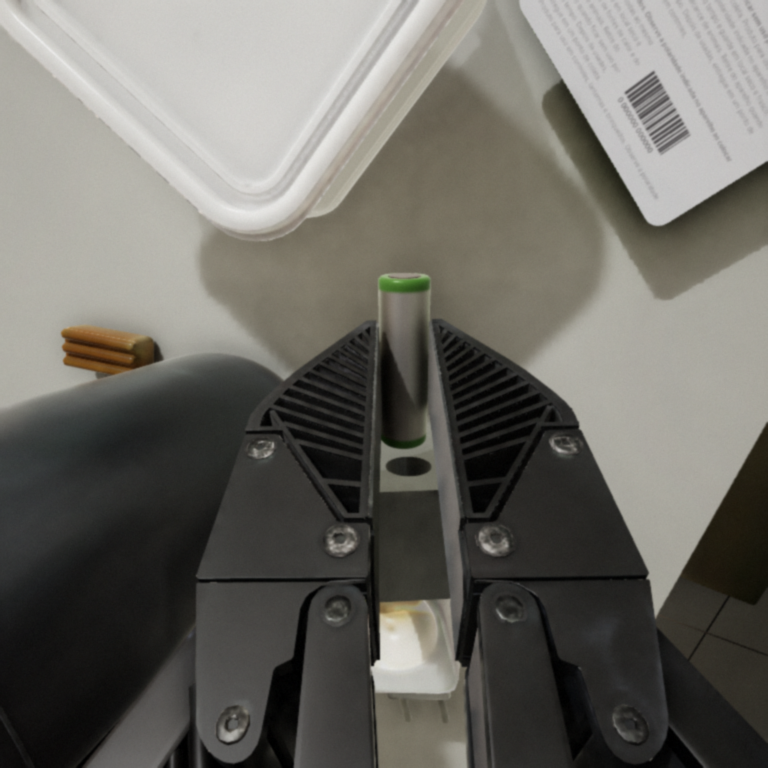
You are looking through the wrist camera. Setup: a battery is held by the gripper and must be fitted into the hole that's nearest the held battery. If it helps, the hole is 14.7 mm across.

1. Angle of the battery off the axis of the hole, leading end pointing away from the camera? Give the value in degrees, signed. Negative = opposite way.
7

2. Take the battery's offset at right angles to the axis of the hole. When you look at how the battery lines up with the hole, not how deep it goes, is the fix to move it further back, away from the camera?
Yes

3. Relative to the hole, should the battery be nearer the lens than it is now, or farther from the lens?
Farther
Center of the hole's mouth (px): [408, 466]
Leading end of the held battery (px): [403, 442]
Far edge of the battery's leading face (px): [403, 432]
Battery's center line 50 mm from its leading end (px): [404, 276]
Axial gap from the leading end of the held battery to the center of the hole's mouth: 0.0101 m
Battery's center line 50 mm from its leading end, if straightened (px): [403, 274]
